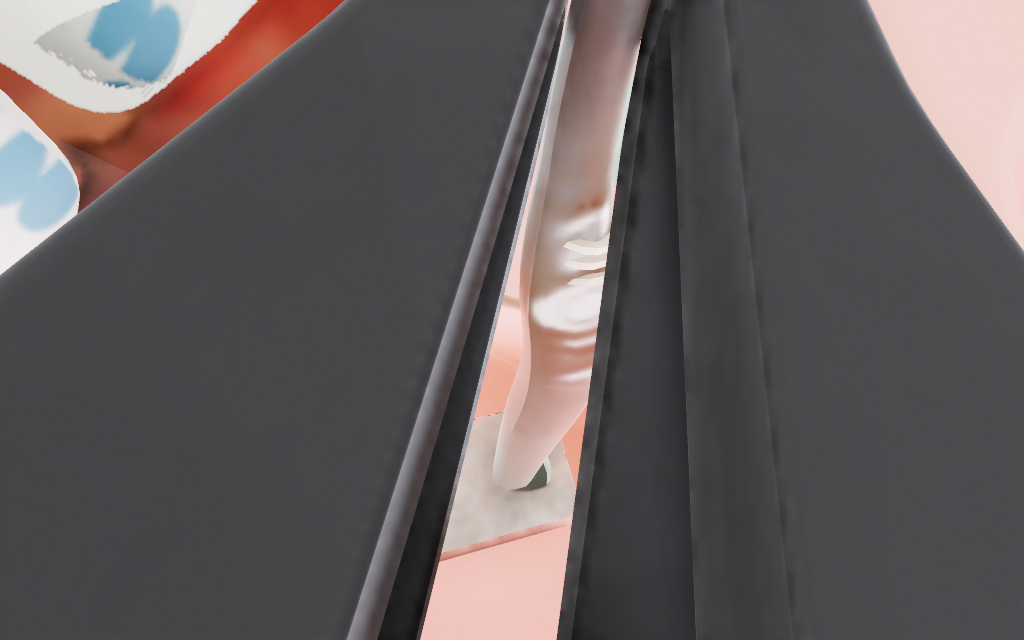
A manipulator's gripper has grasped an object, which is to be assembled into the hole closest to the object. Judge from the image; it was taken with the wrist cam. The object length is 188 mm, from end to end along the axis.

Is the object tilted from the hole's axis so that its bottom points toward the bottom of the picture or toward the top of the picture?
down
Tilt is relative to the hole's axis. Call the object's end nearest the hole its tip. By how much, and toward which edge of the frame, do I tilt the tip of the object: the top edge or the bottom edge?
4° toward the top edge
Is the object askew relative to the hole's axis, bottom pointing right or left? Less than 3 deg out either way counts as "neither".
neither
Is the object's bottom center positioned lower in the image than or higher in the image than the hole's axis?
lower
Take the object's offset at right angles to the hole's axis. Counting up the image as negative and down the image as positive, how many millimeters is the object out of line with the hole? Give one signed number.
+1.4 mm
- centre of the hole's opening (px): (526, 469)
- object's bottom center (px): (512, 472)
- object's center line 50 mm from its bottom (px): (533, 407)
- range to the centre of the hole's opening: 20.2 cm
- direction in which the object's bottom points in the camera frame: [-0.07, 0.36, 0.93]
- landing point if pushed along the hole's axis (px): (511, 476)
